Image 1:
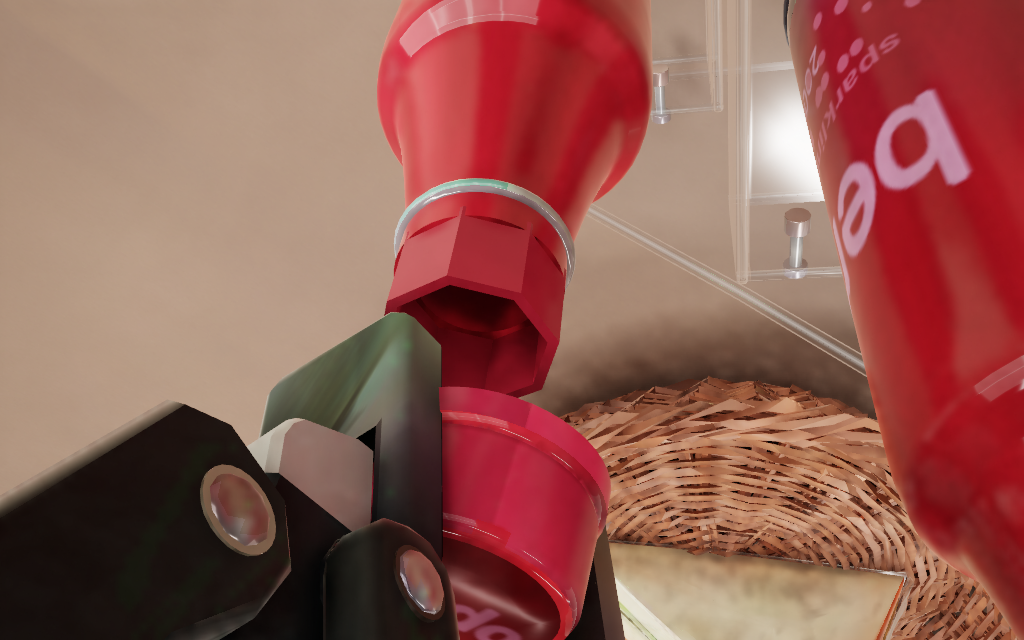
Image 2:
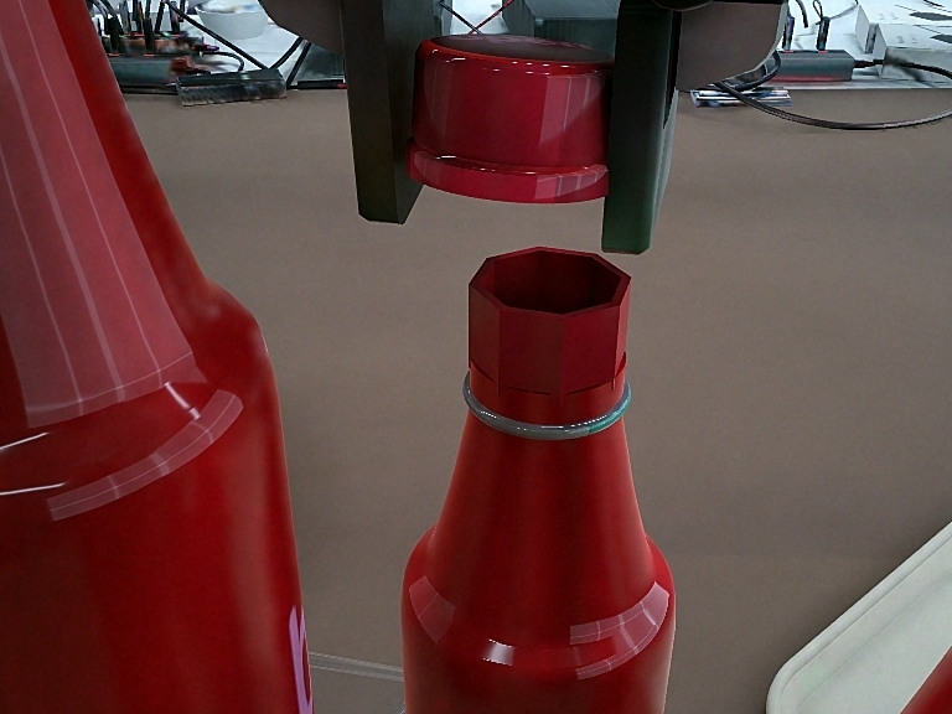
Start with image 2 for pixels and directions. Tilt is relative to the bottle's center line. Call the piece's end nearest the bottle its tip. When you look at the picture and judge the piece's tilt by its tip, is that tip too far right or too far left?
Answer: The tip is too far left.

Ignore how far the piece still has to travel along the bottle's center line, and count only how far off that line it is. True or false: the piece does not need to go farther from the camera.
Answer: False

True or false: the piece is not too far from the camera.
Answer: True

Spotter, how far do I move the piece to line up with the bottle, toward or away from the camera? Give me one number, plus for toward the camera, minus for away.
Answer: -0.7 mm

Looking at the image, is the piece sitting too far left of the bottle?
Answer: Yes

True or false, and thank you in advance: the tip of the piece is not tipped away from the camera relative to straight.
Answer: True
